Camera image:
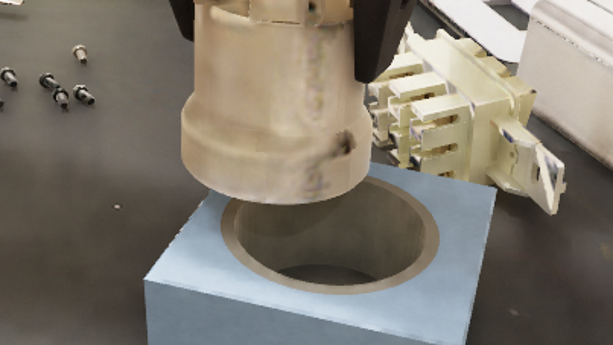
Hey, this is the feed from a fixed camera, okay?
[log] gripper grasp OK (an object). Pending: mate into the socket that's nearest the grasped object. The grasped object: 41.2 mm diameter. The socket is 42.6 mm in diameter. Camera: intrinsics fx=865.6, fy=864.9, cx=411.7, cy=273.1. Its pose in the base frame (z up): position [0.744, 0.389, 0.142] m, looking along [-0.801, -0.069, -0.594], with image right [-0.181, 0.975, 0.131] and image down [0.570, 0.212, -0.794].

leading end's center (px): [277, 159]
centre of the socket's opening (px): [332, 225]
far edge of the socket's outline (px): [332, 175]
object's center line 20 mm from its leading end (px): [281, 73]
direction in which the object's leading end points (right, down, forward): [-0.13, 0.82, 0.55]
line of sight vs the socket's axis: 56 degrees
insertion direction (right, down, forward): [-0.13, 0.79, 0.59]
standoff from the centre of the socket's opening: 10.1 mm
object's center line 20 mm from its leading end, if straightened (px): [280, 75]
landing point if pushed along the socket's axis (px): [275, 198]

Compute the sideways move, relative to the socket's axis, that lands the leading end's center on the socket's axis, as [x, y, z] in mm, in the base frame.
[5.9, 14.8, 0.0]

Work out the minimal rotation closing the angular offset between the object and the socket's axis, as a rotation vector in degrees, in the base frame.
[-1, 3, 0]

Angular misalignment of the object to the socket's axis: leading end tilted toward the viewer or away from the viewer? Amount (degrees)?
3 degrees toward

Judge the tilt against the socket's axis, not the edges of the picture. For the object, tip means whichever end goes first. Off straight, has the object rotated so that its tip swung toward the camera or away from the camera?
Toward the camera

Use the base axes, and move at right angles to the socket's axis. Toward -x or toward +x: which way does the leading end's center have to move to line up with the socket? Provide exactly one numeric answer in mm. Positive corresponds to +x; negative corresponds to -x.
5.9

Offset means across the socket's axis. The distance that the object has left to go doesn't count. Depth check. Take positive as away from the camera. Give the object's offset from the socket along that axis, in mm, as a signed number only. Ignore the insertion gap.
+9.3

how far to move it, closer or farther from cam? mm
closer, 9.3 mm
